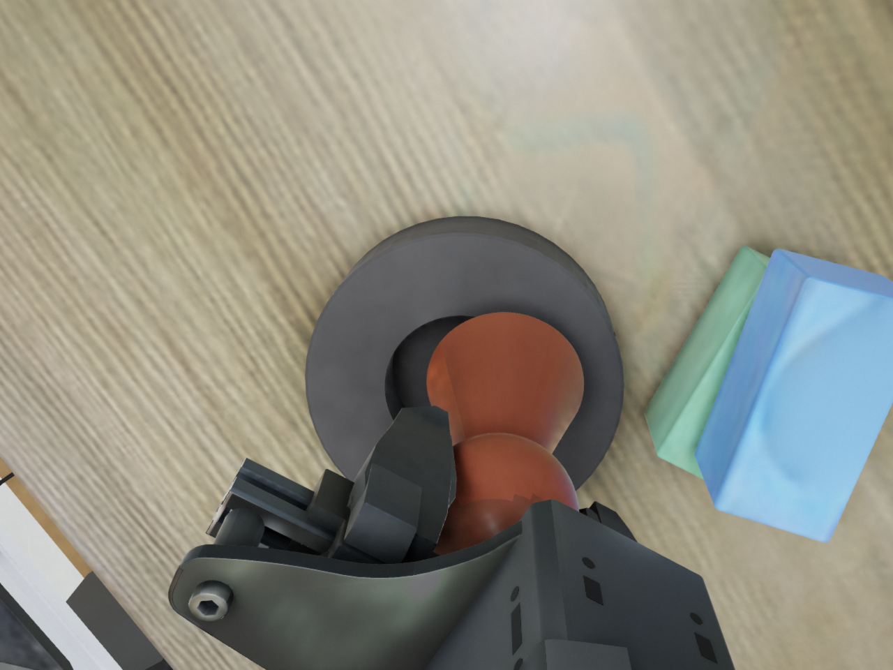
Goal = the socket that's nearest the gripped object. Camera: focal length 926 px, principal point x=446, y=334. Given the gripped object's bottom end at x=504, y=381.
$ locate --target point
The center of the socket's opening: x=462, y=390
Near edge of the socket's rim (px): x=470, y=316
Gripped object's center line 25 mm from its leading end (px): x=502, y=432
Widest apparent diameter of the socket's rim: 157 px
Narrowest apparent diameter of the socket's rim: 144 px
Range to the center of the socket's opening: 25.3 cm
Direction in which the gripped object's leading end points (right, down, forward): [0.08, -0.42, 0.90]

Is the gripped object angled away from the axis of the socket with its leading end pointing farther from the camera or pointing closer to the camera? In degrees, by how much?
6° closer

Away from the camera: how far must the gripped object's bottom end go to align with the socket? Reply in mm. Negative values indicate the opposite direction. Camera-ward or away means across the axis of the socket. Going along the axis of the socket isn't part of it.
9.4

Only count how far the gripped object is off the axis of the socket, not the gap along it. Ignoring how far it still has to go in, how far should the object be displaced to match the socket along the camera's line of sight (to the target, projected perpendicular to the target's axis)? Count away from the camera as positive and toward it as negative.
+9.4 mm

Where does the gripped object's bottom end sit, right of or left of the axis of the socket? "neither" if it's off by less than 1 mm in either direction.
Right
